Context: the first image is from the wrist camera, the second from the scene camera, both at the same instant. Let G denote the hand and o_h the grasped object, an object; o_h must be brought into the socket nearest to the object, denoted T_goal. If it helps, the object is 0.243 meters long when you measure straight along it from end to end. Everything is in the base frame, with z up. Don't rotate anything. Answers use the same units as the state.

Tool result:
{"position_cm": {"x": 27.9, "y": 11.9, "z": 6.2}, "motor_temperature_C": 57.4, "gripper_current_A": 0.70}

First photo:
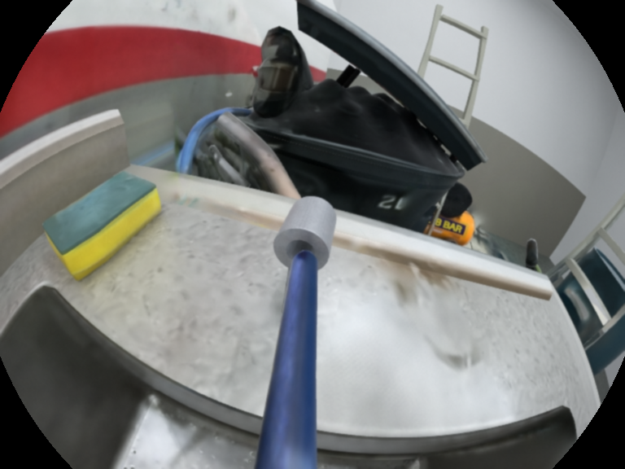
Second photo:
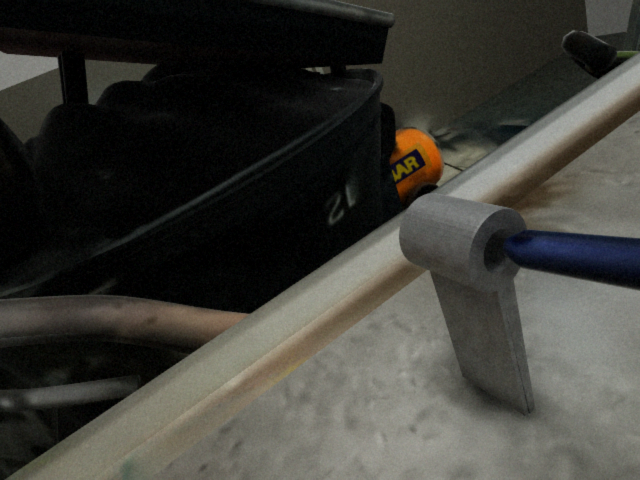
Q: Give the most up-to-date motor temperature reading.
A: 57.4 C
